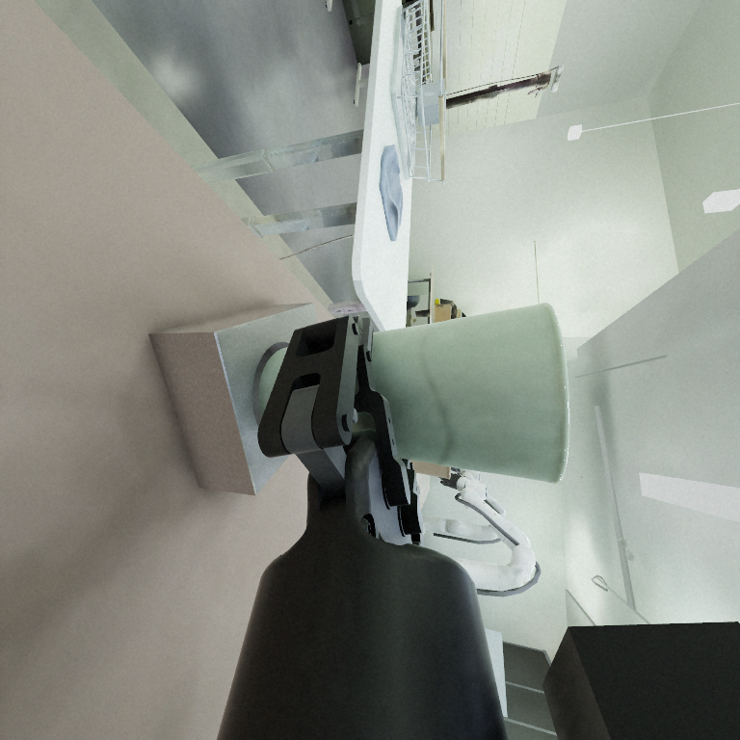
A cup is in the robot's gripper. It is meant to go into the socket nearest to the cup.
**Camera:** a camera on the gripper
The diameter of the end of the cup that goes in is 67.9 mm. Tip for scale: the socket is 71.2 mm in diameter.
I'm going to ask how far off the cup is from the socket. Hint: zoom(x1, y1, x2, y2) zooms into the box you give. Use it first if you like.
zoom(130, 160, 550, 580)
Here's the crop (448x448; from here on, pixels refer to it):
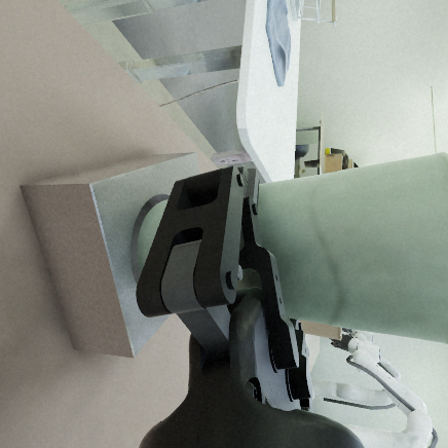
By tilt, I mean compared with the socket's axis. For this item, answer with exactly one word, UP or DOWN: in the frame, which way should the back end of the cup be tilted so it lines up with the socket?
DOWN
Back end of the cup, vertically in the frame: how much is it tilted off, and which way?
2°, up
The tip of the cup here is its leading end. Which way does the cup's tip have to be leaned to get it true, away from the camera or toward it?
Toward
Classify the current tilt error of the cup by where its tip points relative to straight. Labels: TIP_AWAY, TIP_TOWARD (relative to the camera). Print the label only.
TIP_AWAY
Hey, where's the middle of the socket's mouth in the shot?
[164, 246]
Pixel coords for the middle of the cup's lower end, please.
[171, 248]
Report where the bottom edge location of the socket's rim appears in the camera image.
[161, 300]
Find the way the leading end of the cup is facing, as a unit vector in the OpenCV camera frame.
[-0.92, 0.04, 0.39]
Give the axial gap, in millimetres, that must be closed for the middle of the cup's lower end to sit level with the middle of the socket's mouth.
5 mm
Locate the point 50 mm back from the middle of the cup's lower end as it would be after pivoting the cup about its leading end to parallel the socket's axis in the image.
[242, 250]
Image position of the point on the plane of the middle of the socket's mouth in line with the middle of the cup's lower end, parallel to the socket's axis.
[164, 248]
